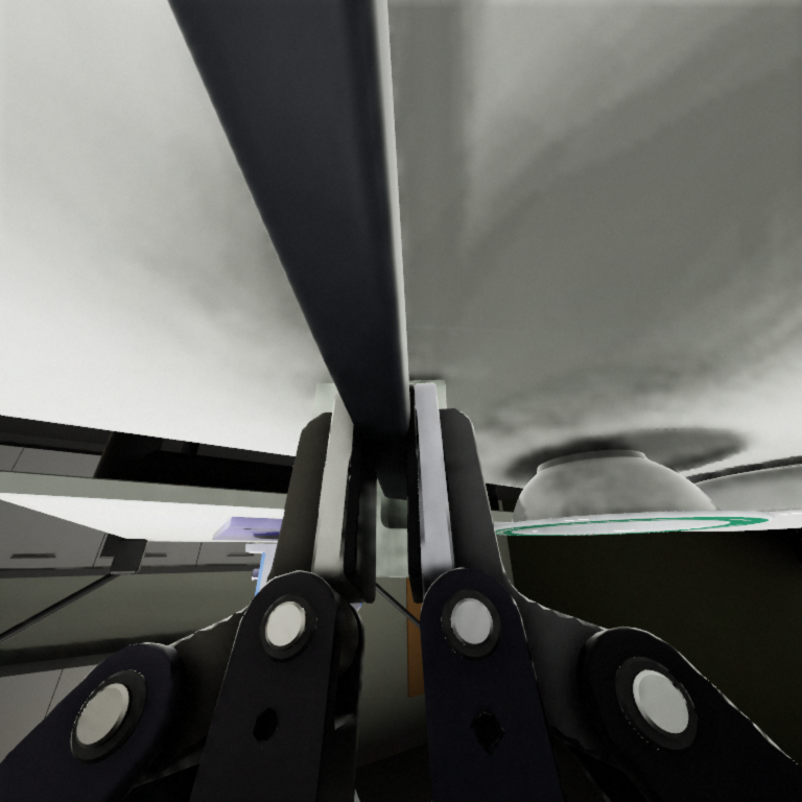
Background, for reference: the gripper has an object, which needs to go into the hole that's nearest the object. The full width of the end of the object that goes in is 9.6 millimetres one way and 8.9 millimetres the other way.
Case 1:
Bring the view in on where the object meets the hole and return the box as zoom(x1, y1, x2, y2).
zoom(350, 410, 480, 540)
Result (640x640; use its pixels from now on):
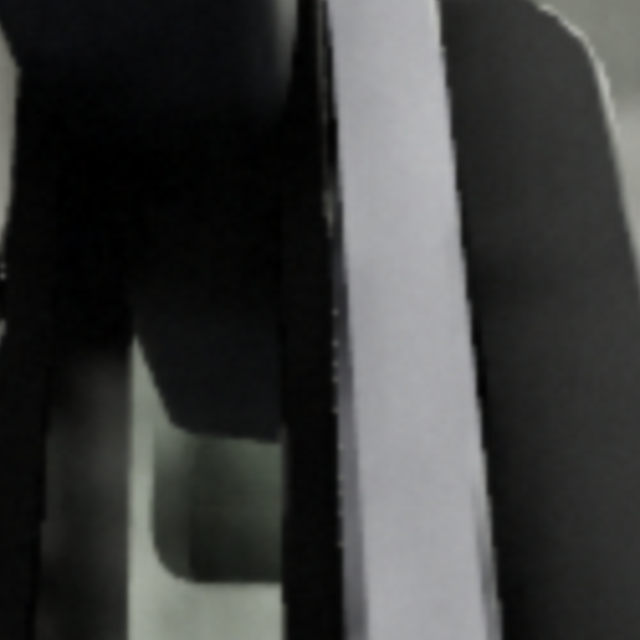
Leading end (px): (241, 374)
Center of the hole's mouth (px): (252, 480)
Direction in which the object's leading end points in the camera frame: [0.07, 0.53, 0.85]
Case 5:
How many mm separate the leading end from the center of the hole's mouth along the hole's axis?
Unclear when looking along the axis: about 7 to 19 mm. A look from the side would help.
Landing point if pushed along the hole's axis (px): (255, 403)
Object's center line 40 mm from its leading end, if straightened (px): (149, 173)
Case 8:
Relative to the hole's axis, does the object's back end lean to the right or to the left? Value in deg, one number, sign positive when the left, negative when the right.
-1
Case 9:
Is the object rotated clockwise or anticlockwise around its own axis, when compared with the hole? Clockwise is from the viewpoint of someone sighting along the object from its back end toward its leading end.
Clockwise
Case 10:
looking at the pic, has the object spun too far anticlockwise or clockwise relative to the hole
clockwise
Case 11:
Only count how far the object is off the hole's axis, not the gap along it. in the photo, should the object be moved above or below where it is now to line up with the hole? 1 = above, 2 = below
2
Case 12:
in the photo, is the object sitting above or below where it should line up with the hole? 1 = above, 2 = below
1
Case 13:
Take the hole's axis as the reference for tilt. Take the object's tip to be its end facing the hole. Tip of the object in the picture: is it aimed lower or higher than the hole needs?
lower
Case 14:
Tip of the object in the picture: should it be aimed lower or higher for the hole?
higher
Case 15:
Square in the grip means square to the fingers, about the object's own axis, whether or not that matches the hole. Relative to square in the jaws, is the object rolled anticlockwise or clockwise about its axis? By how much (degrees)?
Clockwise, 8°
